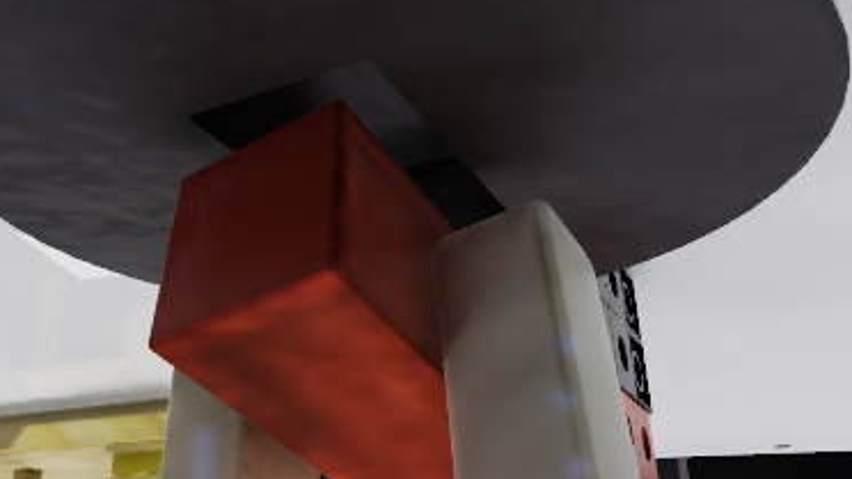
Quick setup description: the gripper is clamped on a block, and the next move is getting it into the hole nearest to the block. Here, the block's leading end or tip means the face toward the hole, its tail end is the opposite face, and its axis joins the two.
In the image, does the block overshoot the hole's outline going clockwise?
No.
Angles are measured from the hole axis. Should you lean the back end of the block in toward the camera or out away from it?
away
